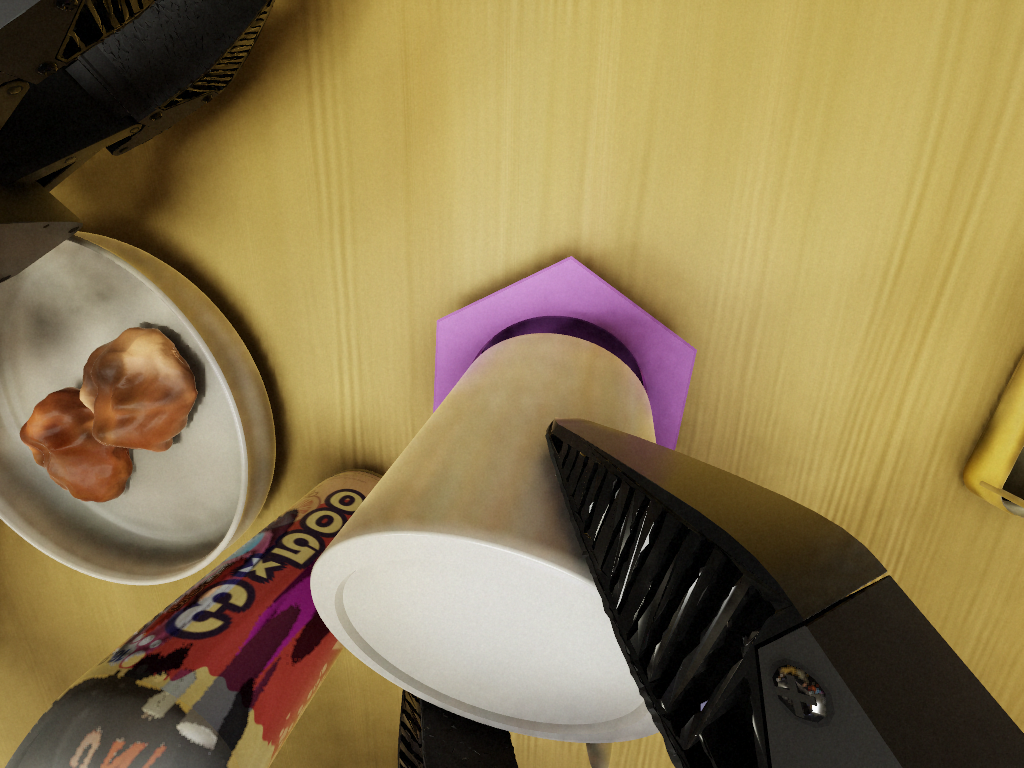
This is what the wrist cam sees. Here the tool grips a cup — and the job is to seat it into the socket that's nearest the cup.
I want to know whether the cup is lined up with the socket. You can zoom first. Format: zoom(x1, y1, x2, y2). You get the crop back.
zoom(290, 238, 820, 768)
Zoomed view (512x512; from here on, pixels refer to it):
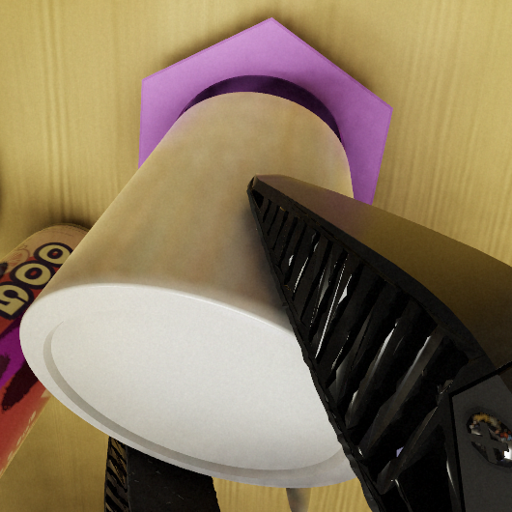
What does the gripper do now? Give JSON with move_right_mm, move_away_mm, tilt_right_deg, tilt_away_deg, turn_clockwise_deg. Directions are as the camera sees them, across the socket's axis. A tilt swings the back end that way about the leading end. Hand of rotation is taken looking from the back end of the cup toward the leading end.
{"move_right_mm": -0.2, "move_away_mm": 0.1, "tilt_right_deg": 1, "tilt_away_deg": -19, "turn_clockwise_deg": 0}
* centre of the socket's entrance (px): [253, 161]
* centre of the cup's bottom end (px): [252, 171]
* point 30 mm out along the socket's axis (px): [248, 185]
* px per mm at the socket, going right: 2.2
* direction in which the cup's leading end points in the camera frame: [0.23, -0.54, 0.81]
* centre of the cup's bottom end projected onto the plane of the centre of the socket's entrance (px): [254, 161]
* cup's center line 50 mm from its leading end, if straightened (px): [240, 226]
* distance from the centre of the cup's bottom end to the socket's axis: 0.2 mm
